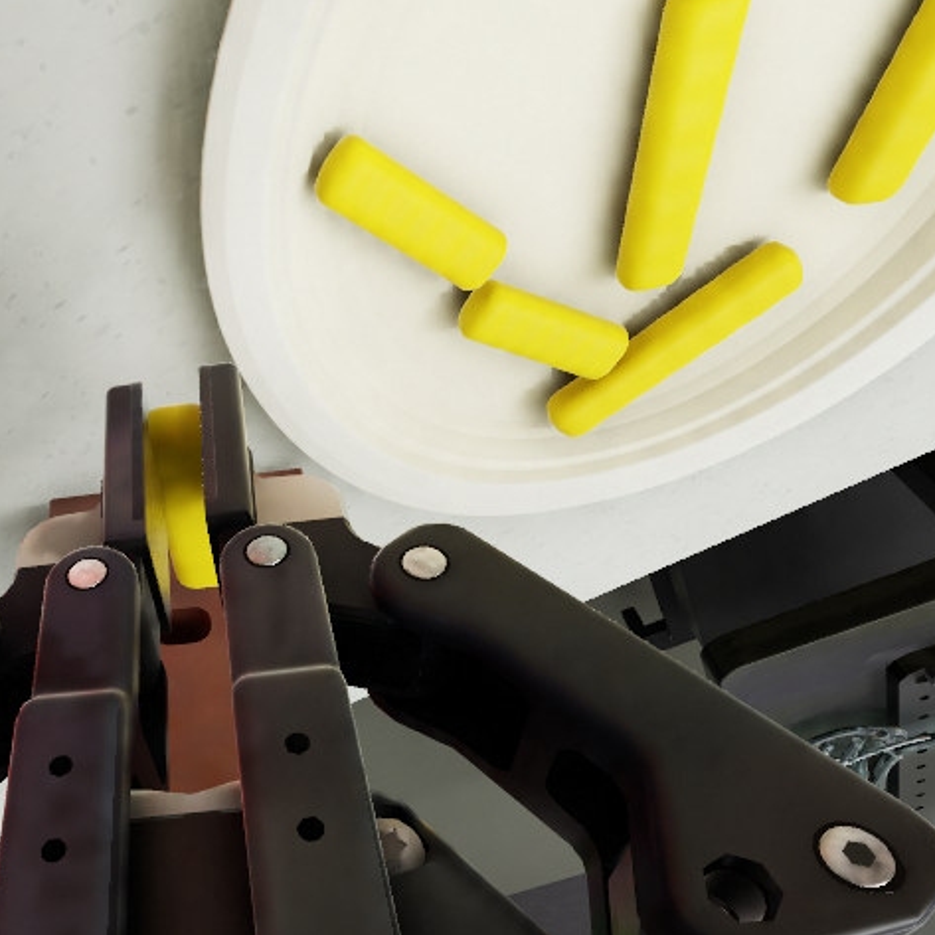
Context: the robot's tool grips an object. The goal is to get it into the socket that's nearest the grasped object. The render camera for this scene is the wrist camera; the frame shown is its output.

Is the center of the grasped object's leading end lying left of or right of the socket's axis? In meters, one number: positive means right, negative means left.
0.008
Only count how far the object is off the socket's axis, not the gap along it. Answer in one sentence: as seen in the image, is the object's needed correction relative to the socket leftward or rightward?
Its needed correction is leftward.
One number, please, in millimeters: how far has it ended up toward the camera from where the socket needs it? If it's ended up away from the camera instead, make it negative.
+2 mm
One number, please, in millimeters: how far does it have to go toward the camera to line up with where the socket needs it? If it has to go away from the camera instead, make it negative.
-2 mm
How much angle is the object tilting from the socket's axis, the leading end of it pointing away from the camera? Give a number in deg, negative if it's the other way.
9
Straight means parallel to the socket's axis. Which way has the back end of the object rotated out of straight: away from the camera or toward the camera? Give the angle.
Toward the camera, 9°
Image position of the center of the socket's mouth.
[182, 626]
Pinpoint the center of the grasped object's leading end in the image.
[207, 574]
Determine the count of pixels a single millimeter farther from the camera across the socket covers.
3.4
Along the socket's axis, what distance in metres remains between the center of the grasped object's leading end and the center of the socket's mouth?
0.017 m
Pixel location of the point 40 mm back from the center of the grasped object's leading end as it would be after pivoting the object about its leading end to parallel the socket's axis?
[178, 417]
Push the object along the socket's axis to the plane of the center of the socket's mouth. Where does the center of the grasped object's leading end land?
[216, 626]
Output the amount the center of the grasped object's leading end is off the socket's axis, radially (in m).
0.008 m
